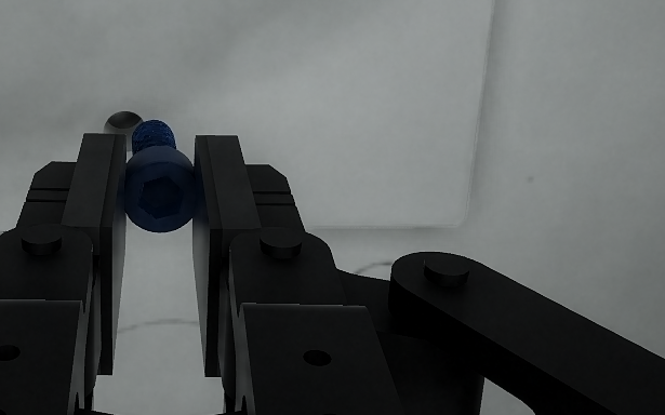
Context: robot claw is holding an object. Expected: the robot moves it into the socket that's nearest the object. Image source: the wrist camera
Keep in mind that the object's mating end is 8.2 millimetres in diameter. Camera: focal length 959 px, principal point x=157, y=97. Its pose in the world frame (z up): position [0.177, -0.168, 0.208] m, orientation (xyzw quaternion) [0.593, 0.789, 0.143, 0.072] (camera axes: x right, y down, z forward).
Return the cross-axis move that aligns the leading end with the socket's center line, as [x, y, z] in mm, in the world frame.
[6.3, -3.3, 0.0]
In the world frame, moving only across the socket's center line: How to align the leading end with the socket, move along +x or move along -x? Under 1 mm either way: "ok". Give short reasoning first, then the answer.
Move right ≈ -5.4 mm, along [-0.38, 0.93, 0.00]
Move farther from the camera ≈ 4.6 mm, along [0.93, 0.38, 0.00]
x: -5.4 × -0.38 + 4.6 × 0.93 = 6.3 mm
So: +x
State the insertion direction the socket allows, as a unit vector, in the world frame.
[0.00, 0.00, -1.00]
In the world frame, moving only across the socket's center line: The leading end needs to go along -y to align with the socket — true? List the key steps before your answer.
Move right ≈ -5.4 mm, along [-0.38, 0.93, 0.00]
Move farther from the camera ≈ 4.6 mm, along [0.93, 0.38, 0.00]
y: -5.4 × 0.93 + 4.6 × 0.38 = -3.3 mm
So: Yes
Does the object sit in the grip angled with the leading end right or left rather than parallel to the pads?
Left
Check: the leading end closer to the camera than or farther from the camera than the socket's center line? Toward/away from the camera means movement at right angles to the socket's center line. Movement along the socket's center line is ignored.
Closer
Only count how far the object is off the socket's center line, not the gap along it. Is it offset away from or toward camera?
Toward
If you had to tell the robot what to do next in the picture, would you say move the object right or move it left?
I'd say move it left.
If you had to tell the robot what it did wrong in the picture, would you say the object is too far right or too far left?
I'd say it's too far right.
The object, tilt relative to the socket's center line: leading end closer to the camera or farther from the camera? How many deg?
Farther, 1°
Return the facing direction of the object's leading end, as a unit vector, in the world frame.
[0.01, 0.01, -1.00]
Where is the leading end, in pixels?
x=153, y=140
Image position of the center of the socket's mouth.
x=124, y=132
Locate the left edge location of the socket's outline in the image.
x=103, y=134
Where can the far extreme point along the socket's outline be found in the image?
x=127, y=151
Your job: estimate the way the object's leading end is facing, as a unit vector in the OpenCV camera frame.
[-0.05, -0.30, 0.95]
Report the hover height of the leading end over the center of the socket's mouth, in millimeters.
18.5 mm
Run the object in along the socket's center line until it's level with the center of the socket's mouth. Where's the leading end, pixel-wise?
x=148, y=108
